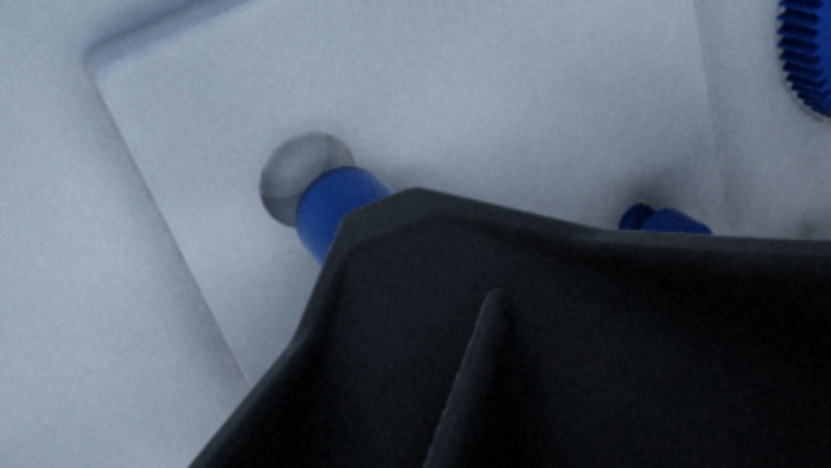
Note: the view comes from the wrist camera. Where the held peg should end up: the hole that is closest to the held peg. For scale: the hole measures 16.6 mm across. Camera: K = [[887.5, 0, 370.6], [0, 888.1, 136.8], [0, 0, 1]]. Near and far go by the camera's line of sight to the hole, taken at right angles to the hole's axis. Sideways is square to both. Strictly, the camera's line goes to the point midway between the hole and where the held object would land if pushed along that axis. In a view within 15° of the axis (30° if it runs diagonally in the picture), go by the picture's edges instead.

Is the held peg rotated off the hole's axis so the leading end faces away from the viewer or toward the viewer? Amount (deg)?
away, 3 degrees

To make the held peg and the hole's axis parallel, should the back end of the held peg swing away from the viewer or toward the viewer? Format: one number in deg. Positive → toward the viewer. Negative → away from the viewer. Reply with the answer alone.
-3

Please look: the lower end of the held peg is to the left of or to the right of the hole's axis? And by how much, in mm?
right, 0.3 mm

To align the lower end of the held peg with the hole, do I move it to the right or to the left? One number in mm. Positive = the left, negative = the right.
0.3

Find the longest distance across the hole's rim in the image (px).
102 px

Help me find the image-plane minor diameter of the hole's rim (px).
88 px

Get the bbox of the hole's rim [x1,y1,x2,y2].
[260, 133, 356, 228]

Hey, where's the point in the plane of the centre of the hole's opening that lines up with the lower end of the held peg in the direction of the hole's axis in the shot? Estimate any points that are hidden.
(323, 193)

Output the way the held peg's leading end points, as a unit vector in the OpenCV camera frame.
[-0.37, -0.28, 0.89]

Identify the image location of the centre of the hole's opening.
(309, 181)

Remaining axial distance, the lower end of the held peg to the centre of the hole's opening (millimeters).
8.2 mm

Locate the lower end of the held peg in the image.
(342, 212)

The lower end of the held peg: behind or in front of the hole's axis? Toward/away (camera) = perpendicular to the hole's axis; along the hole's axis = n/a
behind

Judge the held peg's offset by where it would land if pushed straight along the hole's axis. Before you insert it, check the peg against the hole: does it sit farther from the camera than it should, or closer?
Farther
